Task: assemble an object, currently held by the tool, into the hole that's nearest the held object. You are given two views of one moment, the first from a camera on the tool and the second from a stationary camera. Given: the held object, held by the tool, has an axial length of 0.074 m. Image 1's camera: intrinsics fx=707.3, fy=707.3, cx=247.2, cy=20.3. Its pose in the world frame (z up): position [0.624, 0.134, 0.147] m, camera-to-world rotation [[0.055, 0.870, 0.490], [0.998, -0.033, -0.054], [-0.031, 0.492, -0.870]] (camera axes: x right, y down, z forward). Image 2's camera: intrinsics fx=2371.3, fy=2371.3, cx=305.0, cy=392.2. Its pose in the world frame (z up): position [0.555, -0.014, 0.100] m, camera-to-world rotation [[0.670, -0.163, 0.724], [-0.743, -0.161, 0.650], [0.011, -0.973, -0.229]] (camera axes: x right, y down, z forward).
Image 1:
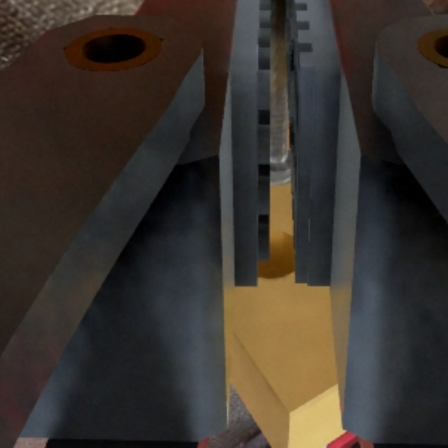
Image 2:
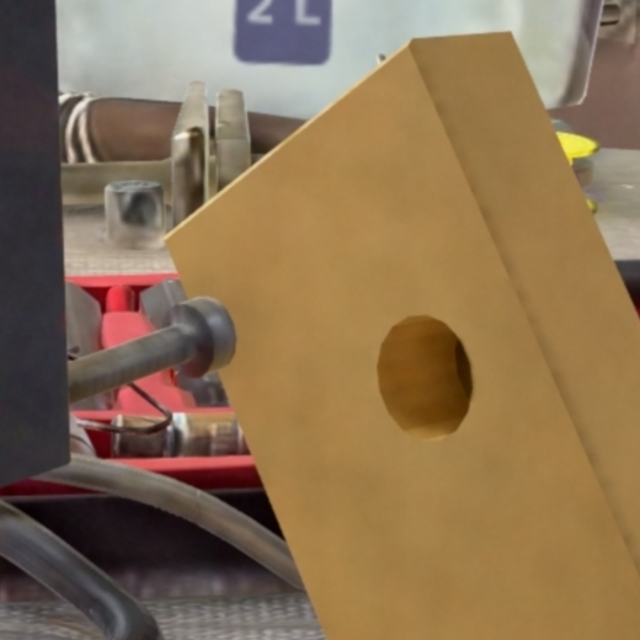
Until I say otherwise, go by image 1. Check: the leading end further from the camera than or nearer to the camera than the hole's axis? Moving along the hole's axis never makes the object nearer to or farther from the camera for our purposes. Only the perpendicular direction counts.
nearer
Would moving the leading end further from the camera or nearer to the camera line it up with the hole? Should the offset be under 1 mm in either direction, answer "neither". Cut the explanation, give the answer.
further
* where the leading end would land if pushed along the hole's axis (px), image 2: (423, 292)
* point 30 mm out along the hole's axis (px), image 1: (274, 132)
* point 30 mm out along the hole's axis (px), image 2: (195, 426)
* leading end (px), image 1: (276, 177)
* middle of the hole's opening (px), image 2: (423, 377)
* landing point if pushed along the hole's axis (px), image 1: (272, 288)
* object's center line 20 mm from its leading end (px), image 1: (277, 70)
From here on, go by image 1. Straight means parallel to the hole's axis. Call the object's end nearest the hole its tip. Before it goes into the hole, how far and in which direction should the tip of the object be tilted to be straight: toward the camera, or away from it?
7° away from the camera
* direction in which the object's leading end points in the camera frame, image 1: [0.01, 0.93, 0.38]
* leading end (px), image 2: (216, 329)
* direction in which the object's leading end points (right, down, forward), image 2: [0.70, -0.28, 0.66]
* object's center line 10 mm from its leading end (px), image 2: (133, 360)
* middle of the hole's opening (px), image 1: (270, 253)
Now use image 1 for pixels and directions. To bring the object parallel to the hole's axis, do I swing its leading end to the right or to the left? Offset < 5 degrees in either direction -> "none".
none
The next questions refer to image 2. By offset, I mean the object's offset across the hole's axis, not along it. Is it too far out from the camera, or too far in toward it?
Too far in toward the camera, 2.2 mm.
